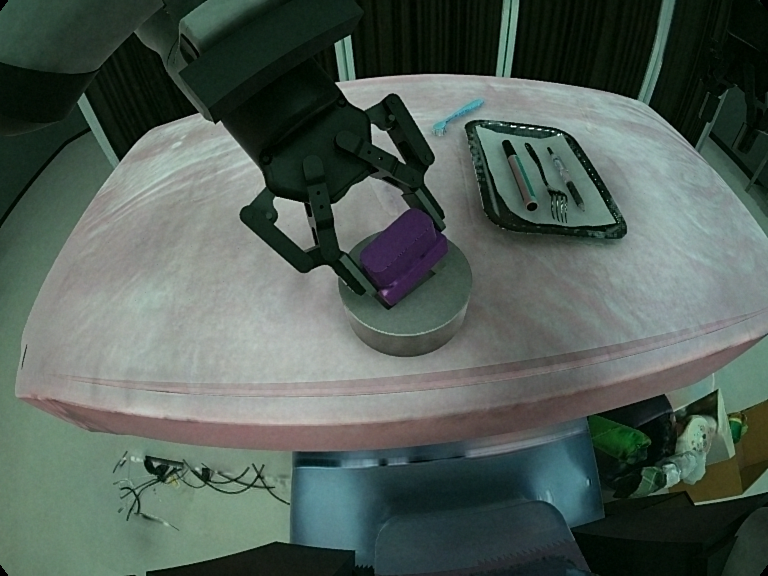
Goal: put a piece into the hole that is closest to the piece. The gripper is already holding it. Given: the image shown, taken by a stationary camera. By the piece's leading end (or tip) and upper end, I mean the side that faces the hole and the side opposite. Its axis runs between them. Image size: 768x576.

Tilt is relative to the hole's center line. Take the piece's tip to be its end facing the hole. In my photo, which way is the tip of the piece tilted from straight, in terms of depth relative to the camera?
Away from the camera
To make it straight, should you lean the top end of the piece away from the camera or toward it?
away
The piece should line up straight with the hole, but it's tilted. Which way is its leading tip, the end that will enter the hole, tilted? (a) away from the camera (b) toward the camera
a
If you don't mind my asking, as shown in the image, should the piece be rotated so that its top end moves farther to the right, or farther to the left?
Its top end should move 11° farther to the right.
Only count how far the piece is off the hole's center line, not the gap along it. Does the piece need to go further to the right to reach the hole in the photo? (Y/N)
N
